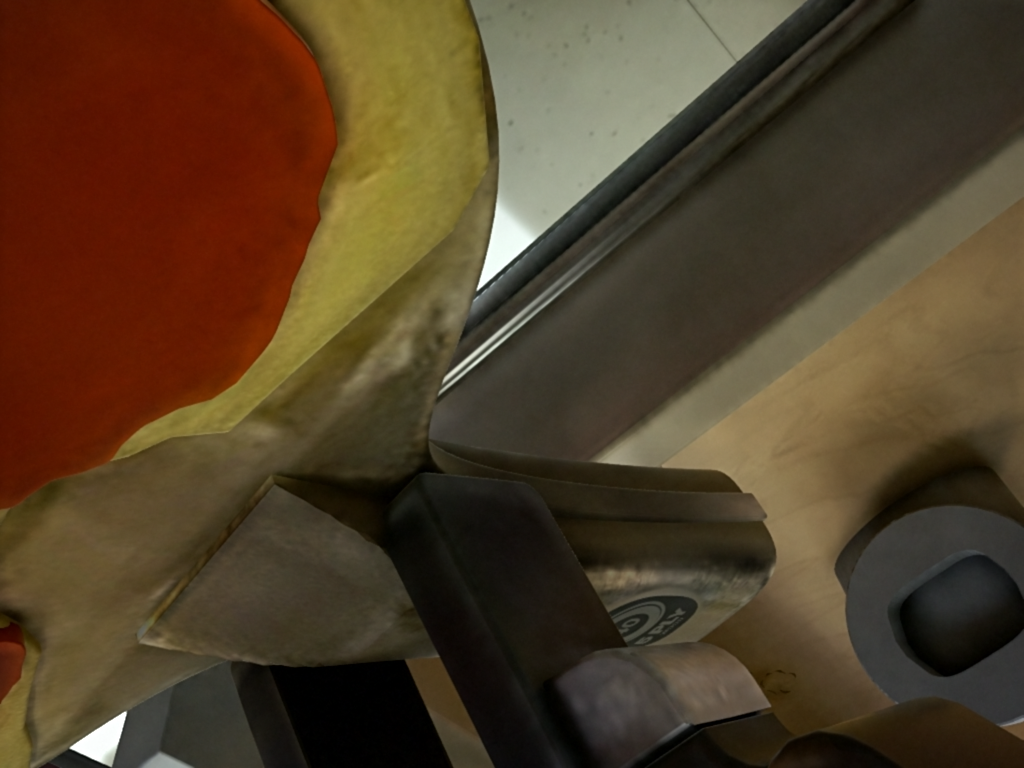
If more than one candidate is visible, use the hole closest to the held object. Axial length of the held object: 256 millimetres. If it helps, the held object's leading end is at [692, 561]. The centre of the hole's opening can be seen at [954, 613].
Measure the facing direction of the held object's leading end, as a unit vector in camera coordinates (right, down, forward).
[0.64, 0.17, 0.75]

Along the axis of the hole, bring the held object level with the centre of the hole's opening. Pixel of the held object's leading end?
[913, 611]

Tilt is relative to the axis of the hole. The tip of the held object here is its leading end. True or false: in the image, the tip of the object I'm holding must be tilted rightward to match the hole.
False

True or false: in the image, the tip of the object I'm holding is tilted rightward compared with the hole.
True

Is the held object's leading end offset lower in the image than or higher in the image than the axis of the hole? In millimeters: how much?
higher, 1.0 mm

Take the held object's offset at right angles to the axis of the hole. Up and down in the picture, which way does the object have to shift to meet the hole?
Down

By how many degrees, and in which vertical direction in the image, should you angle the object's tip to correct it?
3° down

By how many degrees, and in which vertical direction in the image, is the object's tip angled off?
3° up

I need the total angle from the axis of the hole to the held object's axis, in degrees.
5°
